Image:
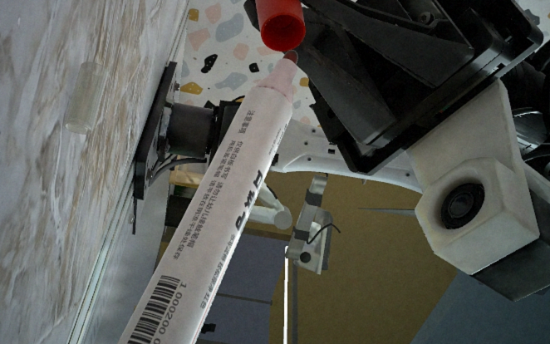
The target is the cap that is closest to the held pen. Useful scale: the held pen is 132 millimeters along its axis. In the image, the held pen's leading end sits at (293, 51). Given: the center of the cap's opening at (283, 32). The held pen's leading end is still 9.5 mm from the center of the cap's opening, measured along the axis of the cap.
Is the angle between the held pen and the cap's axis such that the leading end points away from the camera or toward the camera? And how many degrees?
toward, 4°

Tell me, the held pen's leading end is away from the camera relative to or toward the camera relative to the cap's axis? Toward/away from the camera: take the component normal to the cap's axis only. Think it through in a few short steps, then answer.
Leading end at (293, 51), cap at (283, 32)
Gap along the axis ≈ 9.5 mm
Pushed straight in, it lands at (291, 36)
Its miss has a component of 5.2 px away from the camera
Scale that way ≈ 2.49 px/mm
Offset = 5.2 / 2.49 = 2.1 mm
Final answer: away

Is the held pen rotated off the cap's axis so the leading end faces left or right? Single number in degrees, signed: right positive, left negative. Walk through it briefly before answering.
Leading end at (293, 51)
50 mm back along its center line: (241, 162)
If it were straight, that would be at (310, 155)
The difference has a component of 70.3 px left
At about 3.62 px/mm, that's 70.3 / 3.62 = 19.4 mm
Its back end leans asin(19.4 / 50) = 23° that way, so its leading end points right
Final answer: 23
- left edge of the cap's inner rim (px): (263, 36)
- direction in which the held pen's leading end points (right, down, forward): [0.35, -0.74, 0.57]
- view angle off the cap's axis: 32°
